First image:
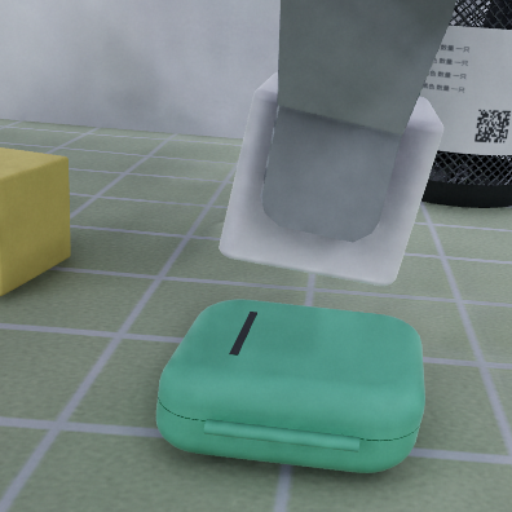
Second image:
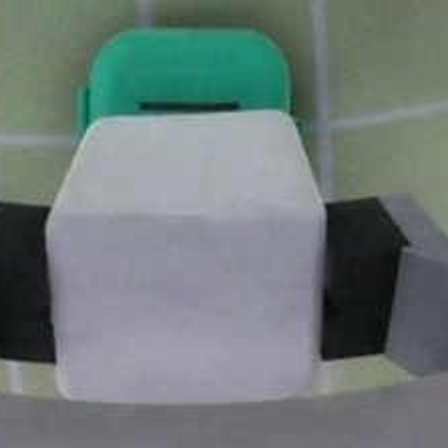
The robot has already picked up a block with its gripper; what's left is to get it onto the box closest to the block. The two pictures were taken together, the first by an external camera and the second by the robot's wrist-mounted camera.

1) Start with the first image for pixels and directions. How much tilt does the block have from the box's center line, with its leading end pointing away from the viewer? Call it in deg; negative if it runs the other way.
1
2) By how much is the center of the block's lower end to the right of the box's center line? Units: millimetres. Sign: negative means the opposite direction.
0.1
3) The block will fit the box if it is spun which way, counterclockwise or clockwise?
clockwise
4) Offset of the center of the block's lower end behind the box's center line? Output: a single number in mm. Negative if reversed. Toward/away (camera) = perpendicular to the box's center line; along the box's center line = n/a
-0.4
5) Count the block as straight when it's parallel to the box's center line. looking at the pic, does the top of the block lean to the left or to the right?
right
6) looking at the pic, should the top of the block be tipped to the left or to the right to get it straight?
left
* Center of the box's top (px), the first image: (304, 338)
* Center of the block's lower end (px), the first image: (311, 243)
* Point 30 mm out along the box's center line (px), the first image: (314, 199)
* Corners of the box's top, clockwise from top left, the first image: (215, 291), (413, 313), (418, 397), (167, 369)
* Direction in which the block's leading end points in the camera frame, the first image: [-0.18, 0.94, 0.29]
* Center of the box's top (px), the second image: (188, 167)
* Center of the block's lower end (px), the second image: (190, 203)
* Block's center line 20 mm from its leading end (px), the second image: (195, 262)
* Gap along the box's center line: 20.9 mm
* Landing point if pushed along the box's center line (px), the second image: (187, 168)
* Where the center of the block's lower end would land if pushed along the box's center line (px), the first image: (304, 338)
